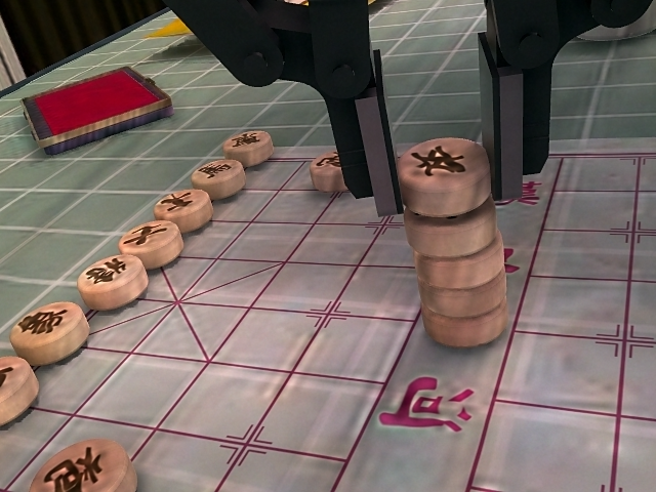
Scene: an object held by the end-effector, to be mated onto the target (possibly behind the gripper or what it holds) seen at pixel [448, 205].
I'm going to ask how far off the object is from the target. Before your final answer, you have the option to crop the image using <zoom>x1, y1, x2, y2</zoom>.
<zoom>370, 90, 550, 270</zoom>
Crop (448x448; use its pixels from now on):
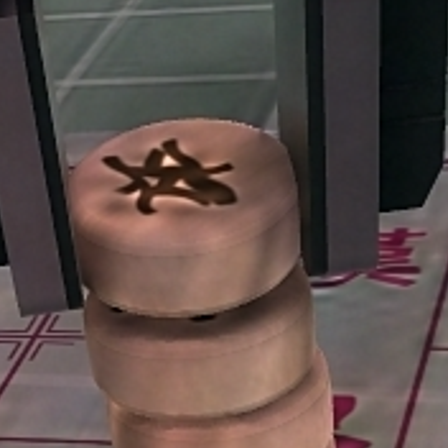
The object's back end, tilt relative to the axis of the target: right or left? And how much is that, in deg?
Right, 1.3°
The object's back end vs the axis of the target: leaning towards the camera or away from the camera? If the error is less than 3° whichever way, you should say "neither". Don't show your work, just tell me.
Towards
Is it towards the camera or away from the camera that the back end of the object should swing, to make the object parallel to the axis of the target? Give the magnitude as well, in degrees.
Away, 7.7°
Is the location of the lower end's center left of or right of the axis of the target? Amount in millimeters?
Left, 0.3 mm
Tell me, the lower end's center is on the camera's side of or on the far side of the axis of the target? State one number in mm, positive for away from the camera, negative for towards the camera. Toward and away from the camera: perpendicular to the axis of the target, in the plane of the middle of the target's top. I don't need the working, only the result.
-0.2
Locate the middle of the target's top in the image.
[193, 287]
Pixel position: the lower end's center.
[186, 253]
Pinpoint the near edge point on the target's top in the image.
[201, 344]
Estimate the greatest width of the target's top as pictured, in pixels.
228 px
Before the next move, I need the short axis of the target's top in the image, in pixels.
107 px
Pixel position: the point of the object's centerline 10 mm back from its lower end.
[179, 175]
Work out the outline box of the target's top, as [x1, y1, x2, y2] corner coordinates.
[81, 235, 308, 345]
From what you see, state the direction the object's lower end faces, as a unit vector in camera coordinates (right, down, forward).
[0.18, 0.77, 0.61]
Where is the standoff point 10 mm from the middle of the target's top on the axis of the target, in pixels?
[183, 205]
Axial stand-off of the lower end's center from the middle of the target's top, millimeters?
4.4 mm
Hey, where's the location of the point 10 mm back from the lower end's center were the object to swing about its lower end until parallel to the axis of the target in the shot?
[176, 169]
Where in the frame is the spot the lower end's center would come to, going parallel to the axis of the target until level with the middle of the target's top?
[191, 288]
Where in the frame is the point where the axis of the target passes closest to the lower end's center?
[189, 252]
